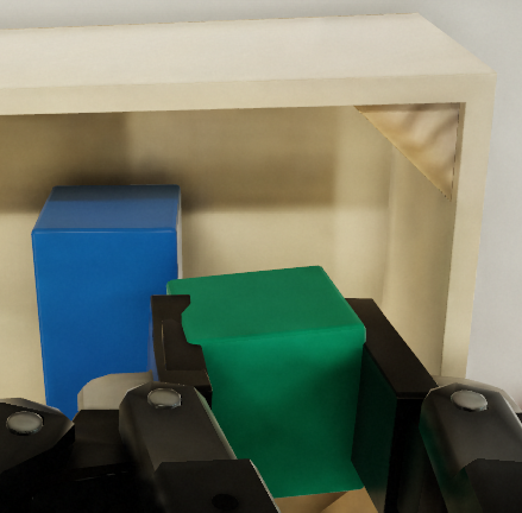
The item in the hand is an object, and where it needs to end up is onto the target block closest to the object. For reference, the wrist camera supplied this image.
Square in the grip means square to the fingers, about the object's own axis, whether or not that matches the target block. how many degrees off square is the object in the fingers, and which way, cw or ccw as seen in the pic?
6.1° ccw

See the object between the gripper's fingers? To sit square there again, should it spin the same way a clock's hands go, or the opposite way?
It should spin the same way as a clock's hands, by 6.1°.

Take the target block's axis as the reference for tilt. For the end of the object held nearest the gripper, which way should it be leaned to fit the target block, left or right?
left

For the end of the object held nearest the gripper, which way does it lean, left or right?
right

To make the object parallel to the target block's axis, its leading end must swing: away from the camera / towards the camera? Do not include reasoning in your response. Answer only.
Towards

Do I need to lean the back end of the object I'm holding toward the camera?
No.

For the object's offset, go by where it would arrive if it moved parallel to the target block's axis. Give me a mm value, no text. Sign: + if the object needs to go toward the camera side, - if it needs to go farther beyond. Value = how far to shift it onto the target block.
-14.9

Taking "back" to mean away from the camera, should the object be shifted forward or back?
back

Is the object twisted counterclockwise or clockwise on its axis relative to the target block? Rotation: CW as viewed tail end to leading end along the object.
Counterclockwise

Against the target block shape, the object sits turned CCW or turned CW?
CCW

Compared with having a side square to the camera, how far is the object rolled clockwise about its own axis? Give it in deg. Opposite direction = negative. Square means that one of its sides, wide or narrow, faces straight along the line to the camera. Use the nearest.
18.4

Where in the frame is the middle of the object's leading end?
(247, 346)

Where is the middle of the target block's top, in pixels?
(109, 363)

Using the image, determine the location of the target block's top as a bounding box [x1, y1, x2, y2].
[28, 229, 183, 484]

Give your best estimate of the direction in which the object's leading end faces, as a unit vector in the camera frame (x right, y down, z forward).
[-0.04, -0.33, 0.94]

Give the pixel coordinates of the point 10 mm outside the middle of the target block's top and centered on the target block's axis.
(103, 387)

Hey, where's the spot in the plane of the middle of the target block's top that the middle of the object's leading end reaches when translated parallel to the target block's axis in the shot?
(246, 315)
